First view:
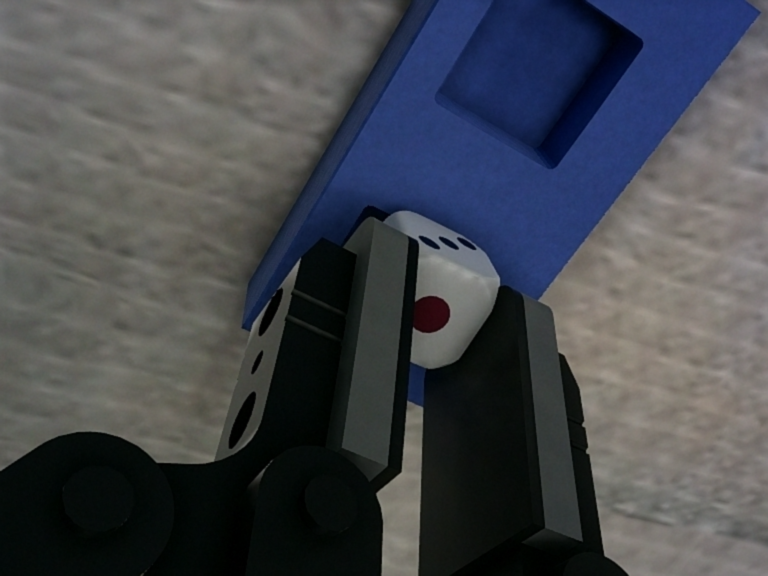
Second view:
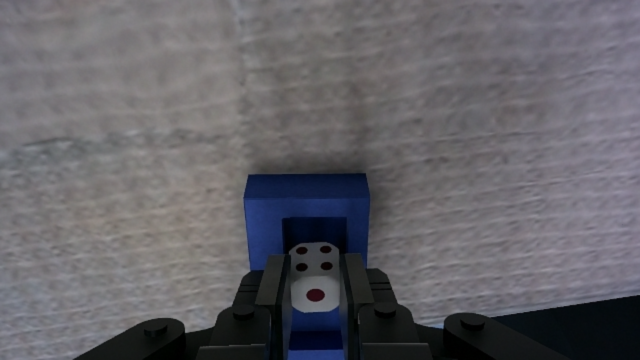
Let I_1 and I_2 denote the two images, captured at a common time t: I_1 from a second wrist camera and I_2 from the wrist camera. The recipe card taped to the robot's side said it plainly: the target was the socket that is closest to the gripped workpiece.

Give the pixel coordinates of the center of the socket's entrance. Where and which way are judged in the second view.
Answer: [315, 244]
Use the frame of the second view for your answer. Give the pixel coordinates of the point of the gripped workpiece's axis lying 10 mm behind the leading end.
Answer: [315, 281]
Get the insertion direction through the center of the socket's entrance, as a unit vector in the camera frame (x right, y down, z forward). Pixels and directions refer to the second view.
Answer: [-0.02, -0.50, 0.87]
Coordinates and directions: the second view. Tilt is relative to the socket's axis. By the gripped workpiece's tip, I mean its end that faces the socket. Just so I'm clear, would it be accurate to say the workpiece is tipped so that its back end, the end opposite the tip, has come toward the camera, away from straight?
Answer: No
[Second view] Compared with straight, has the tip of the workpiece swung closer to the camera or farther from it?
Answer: closer
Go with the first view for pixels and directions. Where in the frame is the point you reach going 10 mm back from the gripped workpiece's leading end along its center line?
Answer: [422, 294]
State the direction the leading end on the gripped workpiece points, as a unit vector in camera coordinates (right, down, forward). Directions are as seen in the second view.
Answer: [-0.03, -0.55, 0.83]
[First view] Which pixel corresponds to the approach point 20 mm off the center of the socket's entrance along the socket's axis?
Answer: [404, 360]
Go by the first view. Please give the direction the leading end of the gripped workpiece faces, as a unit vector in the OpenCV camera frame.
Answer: [-0.10, -0.44, 0.89]
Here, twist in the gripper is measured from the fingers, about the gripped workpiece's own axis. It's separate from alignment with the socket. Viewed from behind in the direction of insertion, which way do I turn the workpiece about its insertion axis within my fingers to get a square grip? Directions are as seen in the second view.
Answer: Clockwise
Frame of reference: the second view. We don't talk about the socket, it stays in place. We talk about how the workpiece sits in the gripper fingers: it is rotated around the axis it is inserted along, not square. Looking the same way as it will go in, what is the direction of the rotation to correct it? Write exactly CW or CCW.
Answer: CW
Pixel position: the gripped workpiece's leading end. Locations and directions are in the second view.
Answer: [314, 259]
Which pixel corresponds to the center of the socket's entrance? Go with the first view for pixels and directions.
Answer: [391, 288]
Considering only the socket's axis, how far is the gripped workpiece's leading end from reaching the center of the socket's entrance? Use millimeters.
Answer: 1.2 mm
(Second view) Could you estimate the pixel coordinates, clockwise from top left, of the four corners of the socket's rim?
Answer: [281, 217], [349, 216], [347, 269], [284, 270]
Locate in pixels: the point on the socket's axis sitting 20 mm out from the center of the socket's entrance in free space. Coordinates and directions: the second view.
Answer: [316, 285]
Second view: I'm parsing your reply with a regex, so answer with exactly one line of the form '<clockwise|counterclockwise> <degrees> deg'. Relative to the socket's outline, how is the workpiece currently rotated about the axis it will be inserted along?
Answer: counterclockwise 2 deg
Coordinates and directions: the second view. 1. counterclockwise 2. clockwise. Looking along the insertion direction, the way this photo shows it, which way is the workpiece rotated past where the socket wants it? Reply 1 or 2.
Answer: 1
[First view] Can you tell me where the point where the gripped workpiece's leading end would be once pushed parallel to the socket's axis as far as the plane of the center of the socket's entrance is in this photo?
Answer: [412, 262]
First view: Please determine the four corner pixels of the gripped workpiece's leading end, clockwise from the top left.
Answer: [393, 200], [483, 244], [431, 326], [343, 287]
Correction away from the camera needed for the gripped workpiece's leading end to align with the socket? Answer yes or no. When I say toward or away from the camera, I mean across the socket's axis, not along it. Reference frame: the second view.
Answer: No
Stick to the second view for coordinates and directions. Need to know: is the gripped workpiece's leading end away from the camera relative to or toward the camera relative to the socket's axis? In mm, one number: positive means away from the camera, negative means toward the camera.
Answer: 5.6
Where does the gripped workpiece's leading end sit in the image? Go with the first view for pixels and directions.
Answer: [413, 266]
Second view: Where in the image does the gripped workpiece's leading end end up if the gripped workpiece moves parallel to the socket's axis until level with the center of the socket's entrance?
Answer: [314, 257]
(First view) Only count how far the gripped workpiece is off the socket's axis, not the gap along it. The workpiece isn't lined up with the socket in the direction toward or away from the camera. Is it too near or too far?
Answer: Too near
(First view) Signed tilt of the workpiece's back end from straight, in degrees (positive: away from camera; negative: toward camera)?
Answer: -3°
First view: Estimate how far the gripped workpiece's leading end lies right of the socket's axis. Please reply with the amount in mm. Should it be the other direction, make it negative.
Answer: 4.0
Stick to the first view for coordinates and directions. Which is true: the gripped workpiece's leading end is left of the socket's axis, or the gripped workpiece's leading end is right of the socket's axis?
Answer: Right
